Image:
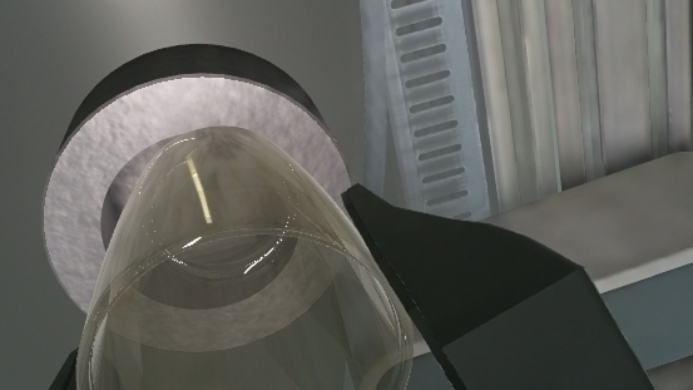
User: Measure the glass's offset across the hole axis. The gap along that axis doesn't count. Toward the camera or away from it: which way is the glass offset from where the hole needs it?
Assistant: Toward
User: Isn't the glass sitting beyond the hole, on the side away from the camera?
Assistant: No
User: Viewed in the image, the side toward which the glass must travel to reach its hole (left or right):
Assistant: Left
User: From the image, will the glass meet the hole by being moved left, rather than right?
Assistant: Yes
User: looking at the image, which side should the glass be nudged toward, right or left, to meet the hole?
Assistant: left
